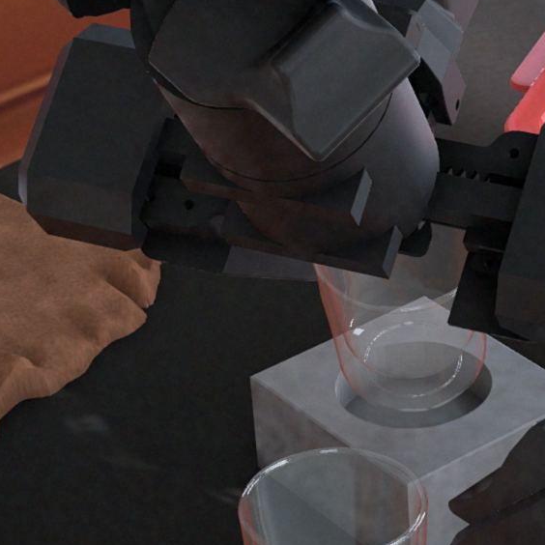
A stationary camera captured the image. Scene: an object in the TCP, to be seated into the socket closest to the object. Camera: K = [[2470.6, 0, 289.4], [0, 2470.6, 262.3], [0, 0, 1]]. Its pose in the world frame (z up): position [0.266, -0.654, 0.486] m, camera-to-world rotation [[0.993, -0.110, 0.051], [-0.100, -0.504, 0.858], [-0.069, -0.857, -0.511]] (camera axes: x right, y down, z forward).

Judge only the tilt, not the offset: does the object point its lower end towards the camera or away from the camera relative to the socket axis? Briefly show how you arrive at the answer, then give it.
If it were straight, the object would be seen about 57° from end-on
It's seen about 39° from end-on
Its top leans 57 - 39 = 18° towards the camera, so its lower end points away from the camera
Answer: Away

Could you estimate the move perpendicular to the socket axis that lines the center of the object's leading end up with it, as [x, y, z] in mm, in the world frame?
[-0.6, -1.2, 0.0]

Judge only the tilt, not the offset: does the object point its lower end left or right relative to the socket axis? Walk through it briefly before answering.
Lower end at (413, 360)
50 mm back along its center line: (401, 259)
If it were straight, that would be at (406, 227)
The difference has a component of 6.1 px left
At about 3.2 px/mm, that's 6.1 / 3.2 = 1.9 mm
Its top leans asin(1.9 / 50) = 2° that way, so its lower end points right
Answer: Right
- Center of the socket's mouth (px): (413, 384)
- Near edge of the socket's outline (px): (415, 429)
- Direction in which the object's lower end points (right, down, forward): [0.11, 0.66, 0.75]
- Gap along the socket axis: 8.4 mm
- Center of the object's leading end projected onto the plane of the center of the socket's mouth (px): (414, 381)
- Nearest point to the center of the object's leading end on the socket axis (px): (412, 362)
